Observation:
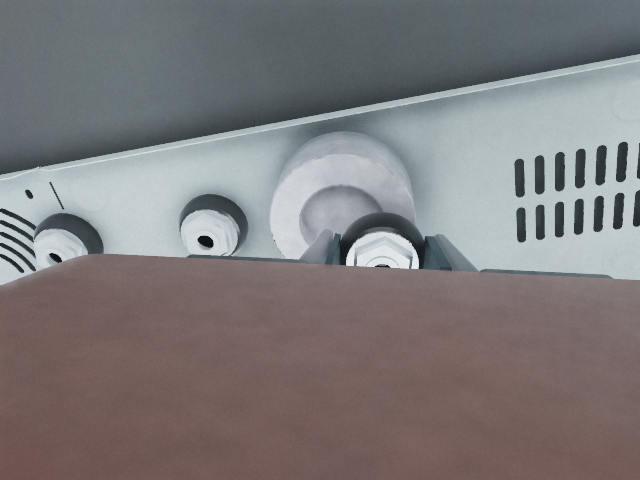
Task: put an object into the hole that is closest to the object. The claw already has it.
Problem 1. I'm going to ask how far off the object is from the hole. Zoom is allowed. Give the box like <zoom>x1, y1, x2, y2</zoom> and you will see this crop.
<zoom>190, 40, 510, 360</zoom>
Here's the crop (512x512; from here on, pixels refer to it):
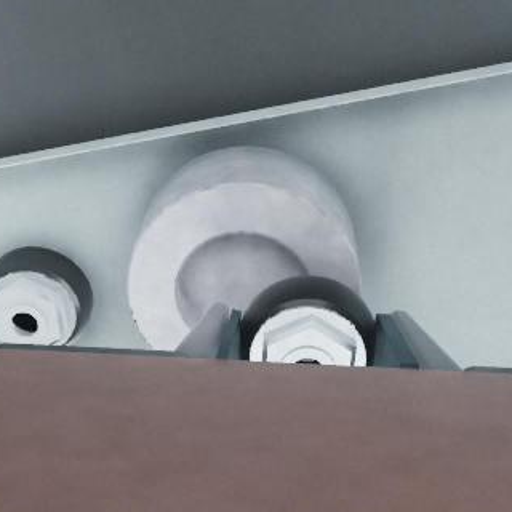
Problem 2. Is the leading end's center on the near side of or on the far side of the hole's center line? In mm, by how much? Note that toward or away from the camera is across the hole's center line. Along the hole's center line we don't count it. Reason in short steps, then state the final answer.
Leading end at [307, 338], hole at [242, 294]
Gap along the axis ≈ 14.3 mm
Pushed straight in, it lands at [305, 306]
Its miss has a component of 10.1 px to the far side
Scale that way ≈ 3.79 px/mm
Offset = 10.1 / 3.79 = 2.7 mm
=> Far side, 2.7 mm
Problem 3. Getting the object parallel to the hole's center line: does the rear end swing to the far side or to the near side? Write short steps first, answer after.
Leading end at [307, 338]
10 mm back along its center line: [307, 360]
If it were straight, that would be at [308, 363]
The difference has a component of 2.3 px to the near side
At about 4.08 px/mm, that's 2.3 / 4.08 = 0.6 mm
Its rear end leans asin(0.6 / 10) = 3° that way, so its leading end points to the far side
=> Far side
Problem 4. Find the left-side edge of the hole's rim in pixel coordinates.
[174, 293]
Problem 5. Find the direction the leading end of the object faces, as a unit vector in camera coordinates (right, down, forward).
[0.10, -0.45, 0.89]
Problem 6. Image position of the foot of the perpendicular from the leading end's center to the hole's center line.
[240, 325]
